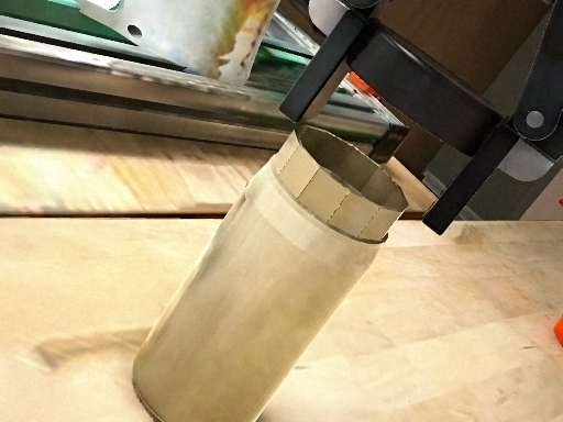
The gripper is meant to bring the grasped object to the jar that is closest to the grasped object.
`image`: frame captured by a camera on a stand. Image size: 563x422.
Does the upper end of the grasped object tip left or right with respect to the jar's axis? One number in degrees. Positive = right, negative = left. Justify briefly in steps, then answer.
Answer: Lower end at (409, 109)
10 mm back along its center line: (430, 83)
If it were straight, that would be at (429, 83)
The difference has a component of 0.6 px right
At about 3.36 px/mm, that's 0.6 / 3.36 = 0.2 mm
Its upper end leans asin(0.2 / 10) = 1° that way, so its lower end points left
Answer: 1

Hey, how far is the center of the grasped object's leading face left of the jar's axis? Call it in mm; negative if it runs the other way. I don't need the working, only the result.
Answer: -3.9

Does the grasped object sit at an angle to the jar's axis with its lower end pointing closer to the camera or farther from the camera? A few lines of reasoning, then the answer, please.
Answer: Lower end at (409, 109)
10 mm back along its center line: (430, 83)
If it were straight, that would be at (429, 83)
The difference has a component of 0.8 px farther from the camera
At about 0.6 px/mm, that's 0.8 / 0.6 = 1.3 mm
Its upper end leans asin(1.3 / 10) = 7° that way, so its lower end points closer to the camera
Answer: closer
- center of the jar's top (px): (351, 167)
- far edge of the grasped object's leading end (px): (413, 104)
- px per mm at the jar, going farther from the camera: 0.9
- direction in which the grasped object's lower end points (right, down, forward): [-0.58, 0.78, 0.24]
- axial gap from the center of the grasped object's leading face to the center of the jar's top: 25.4 mm
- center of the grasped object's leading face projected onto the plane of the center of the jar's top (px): (361, 175)
